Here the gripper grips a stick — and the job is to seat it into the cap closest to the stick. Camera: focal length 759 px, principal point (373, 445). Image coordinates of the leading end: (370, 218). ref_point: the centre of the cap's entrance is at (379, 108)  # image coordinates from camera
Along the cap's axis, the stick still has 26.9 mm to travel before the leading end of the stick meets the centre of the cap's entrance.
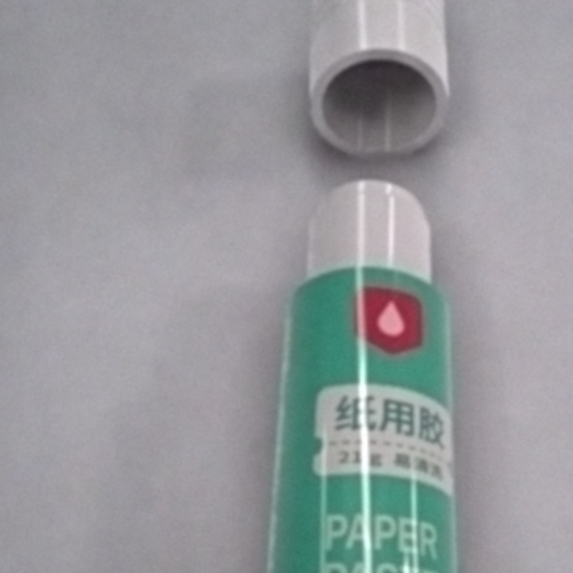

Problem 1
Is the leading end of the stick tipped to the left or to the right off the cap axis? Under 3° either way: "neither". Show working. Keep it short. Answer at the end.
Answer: Leading end at (370, 218)
50 mm back along its center line: (363, 504)
If it were straight, that would be at (372, 507)
The difference has a component of 8.7 px to the left
At about 7.22 px/mm, that's 8.7 / 7.22 = 1.2 mm
Its rear end leans asin(1.2 / 50) = 1° that way, so its leading end points to the right
Final answer: neither

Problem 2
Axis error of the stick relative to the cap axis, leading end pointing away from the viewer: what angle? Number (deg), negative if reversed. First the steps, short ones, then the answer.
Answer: Leading end at (370, 218)
50 mm back along its center line: (363, 504)
If it were straight, that would be at (372, 507)
The difference has a component of 2.9 px toward the viewer
At about 2.28 px/mm, that's 2.9 / 2.28 = 1.3 mm
Its rear end leans asin(1.3 / 50) = 1° that way, so its leading end points away from the viewer
Final answer: 1

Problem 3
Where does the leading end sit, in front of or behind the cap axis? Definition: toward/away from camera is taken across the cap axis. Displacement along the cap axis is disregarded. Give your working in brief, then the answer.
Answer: Leading end at (370, 218), cap at (379, 108)
Gap along the axis ≈ 26.9 mm
Pushed straight in, it lands at (369, 97)
Its miss has a component of 11.2 px toward the viewer
Scale that way ≈ 4.46 px/mm
Offset = 11.2 / 4.46 = 2.5 mm
Final answer: in front

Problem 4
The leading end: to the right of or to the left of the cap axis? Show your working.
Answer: Leading end at (370, 218), cap at (379, 108)
Gap along the axis ≈ 26.9 mm
Pushed straight in, it lands at (369, 97)
Its miss has a component of 9.8 px to the left
Scale that way ≈ 5.55 px/mm
Offset = 9.8 / 5.55 = 1.8 mm
Final answer: left

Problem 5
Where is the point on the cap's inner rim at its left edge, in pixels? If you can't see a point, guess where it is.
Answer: (321, 109)

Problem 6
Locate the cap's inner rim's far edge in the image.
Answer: (379, 151)

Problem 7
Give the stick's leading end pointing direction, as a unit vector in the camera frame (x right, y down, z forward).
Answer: [0.02, -0.91, 0.41]

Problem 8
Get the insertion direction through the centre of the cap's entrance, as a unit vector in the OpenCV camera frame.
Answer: [-0.01, -0.92, 0.39]
